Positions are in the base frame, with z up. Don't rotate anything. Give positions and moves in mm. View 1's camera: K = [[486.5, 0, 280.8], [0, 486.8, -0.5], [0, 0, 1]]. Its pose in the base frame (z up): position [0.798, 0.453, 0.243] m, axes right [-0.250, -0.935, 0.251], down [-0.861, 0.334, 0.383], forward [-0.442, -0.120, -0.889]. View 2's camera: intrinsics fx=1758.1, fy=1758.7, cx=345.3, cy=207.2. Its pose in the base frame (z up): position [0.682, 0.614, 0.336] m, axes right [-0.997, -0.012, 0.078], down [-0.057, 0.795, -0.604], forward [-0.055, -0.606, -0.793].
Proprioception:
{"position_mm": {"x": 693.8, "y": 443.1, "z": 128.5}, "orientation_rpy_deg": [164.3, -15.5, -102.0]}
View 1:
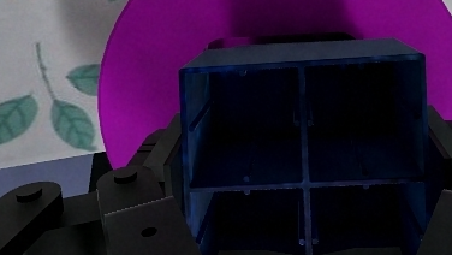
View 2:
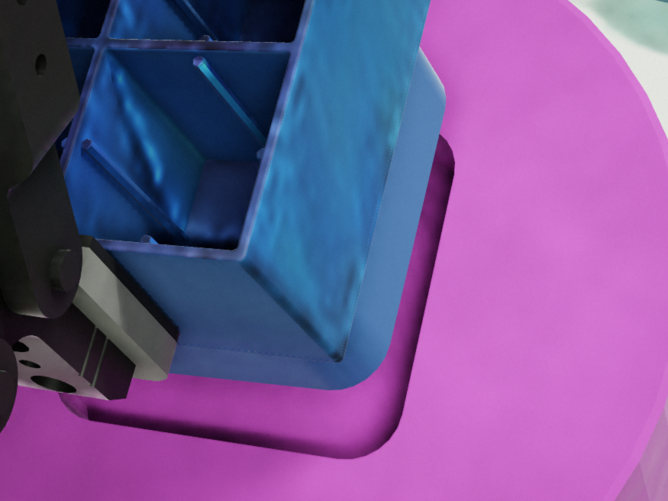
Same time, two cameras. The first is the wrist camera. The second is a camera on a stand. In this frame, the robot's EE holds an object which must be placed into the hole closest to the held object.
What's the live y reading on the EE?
443.1

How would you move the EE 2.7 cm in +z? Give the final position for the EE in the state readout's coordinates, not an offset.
{"x": 693.8, "y": 443.1, "z": 155.5}

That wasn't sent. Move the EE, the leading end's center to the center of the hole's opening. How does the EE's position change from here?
{"x": -0.5, "y": 4.4, "z": -9.5}

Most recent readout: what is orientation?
[164.3, -15.5, -102.0]
